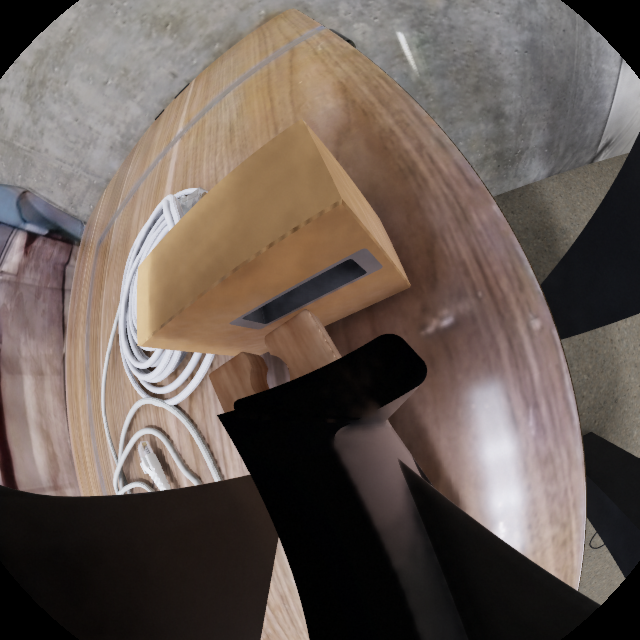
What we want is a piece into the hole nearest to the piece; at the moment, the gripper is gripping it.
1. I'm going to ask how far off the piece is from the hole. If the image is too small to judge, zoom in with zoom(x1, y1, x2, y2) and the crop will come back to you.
zoom(110, 170, 410, 470)
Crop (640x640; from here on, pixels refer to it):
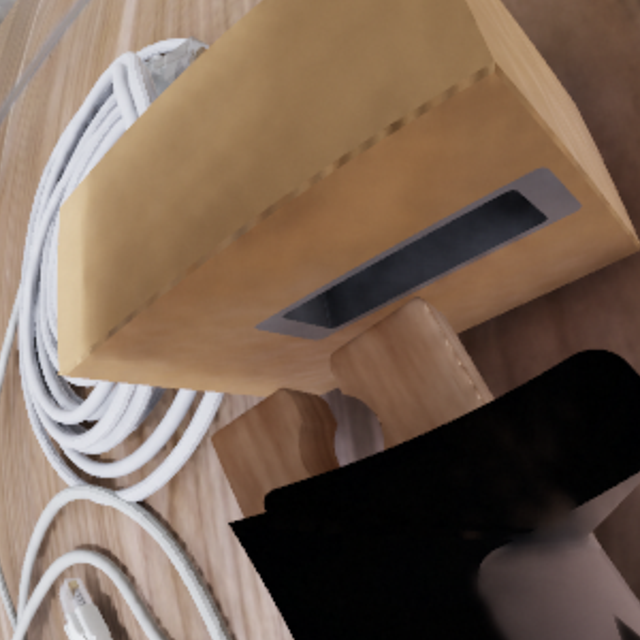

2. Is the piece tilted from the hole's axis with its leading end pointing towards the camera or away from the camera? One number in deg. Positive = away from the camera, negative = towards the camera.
3

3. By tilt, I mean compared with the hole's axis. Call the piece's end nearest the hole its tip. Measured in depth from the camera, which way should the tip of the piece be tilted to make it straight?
Toward the camera

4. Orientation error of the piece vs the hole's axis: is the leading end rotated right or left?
Left

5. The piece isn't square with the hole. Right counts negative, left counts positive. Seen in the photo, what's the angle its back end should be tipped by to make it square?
13°

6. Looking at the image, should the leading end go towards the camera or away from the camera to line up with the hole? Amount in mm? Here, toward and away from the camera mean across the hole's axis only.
8.6 mm towards

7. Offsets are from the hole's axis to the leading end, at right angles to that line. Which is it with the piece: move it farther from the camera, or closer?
Move it closer to the camera, 8.6 mm.

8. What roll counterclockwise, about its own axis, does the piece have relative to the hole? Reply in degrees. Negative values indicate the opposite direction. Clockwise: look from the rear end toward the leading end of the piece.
-14
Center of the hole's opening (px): (408, 269)
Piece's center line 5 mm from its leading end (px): (337, 403)
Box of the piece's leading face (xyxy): [206, 291, 443, 439]
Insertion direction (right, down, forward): [-0.27, -0.91, 0.32]
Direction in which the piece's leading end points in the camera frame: [-0.48, -0.81, 0.32]
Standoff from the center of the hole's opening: 9.4 mm
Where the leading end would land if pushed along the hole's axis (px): (310, 316)
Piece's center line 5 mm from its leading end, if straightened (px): (329, 407)
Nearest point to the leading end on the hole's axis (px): (425, 330)
